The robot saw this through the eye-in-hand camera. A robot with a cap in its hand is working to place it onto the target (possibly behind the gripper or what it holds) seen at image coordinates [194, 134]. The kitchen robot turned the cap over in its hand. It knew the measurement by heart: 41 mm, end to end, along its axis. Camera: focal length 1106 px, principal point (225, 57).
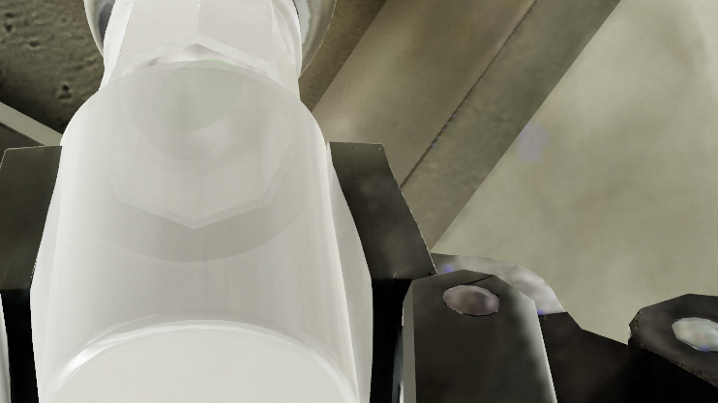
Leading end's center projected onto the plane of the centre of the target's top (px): (195, 144)

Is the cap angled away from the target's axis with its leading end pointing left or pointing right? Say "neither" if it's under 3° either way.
Left

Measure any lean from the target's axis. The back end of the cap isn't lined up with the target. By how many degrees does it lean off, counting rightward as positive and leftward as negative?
+4.4°
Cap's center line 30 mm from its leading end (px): (197, 348)

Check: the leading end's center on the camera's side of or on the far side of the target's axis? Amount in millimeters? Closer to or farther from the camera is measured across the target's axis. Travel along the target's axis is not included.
Far side, 1.6 mm

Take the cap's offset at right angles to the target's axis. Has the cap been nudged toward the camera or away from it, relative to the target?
Away from it

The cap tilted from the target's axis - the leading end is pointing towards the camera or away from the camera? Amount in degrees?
Towards, 12.6°
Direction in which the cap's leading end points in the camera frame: [-0.04, -0.57, 0.82]
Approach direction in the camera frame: [0.01, -0.37, 0.93]
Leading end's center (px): (192, 170)

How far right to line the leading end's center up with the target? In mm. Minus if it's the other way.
-0.2
